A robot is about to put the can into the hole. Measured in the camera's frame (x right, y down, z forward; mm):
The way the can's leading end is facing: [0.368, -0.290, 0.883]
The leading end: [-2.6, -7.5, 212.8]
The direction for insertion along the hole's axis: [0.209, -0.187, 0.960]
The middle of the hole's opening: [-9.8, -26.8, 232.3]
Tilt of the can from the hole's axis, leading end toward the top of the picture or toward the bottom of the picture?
Up

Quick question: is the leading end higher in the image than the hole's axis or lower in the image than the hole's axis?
Lower

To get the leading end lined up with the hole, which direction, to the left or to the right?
Left

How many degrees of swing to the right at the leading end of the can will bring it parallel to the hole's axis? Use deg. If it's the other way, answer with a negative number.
-9.6
